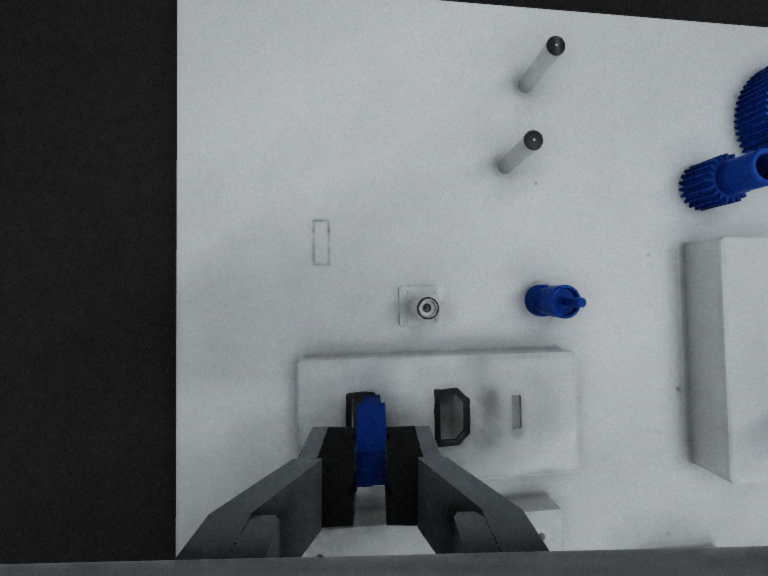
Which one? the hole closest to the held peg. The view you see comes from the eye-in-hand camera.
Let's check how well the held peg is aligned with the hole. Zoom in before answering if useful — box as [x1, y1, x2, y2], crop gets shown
[300, 370, 430, 500]
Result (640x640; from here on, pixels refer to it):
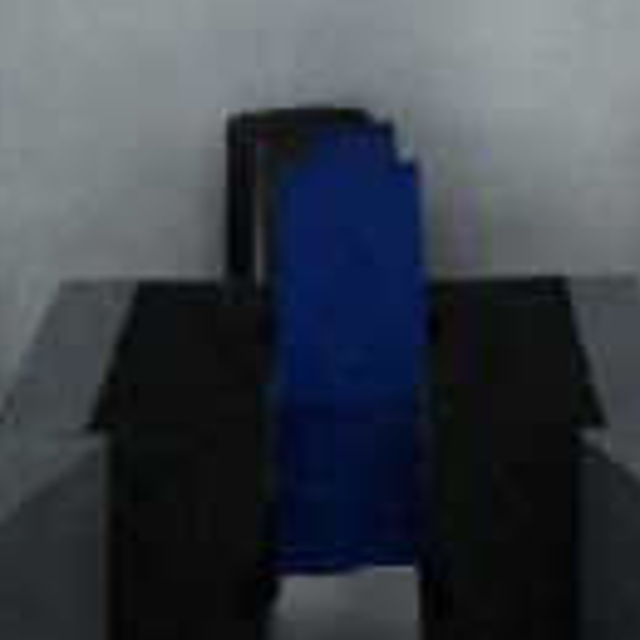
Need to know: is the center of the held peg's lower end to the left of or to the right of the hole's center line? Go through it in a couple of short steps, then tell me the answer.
Leading end at [356, 237], hole at [300, 258]
Gap along the axis ≈ 1.4 mm
Pushed straight in, it lands at [355, 229]
Its miss has a component of 55.4 px to the right
Scale that way ≈ 12.48 px/mm
Offset = 55.4 / 12.48 = 4.4 mm
Answer: right
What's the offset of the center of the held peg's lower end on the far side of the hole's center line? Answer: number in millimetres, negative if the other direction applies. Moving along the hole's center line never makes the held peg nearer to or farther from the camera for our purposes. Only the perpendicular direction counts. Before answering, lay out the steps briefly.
Leading end at [356, 237], hole at [300, 258]
Gap along the axis ≈ 1.4 mm
Pushed straight in, it lands at [355, 229]
Its miss has a component of 26.7 px nearer to the camera
Scale that way ≈ 12.57 px/mm
Offset = 26.7 / 12.57 = 2.1 mm
Answer: -2.1
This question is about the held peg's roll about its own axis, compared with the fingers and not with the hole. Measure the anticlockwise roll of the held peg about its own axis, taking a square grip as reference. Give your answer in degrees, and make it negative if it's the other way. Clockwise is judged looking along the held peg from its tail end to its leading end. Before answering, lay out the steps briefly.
Across its leading end, its midline runs from [314, 239] to [397, 235]
Square in the fingers, that would run from [314, 238] to [397, 237]
So it's rolled about 2° anticlockwise
Answer: 2
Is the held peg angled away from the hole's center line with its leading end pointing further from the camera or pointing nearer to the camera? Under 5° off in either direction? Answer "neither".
neither
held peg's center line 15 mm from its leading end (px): [354, 358]
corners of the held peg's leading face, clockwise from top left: [312, 123], [395, 120], [399, 351], [317, 355]
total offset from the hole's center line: 4.9 mm
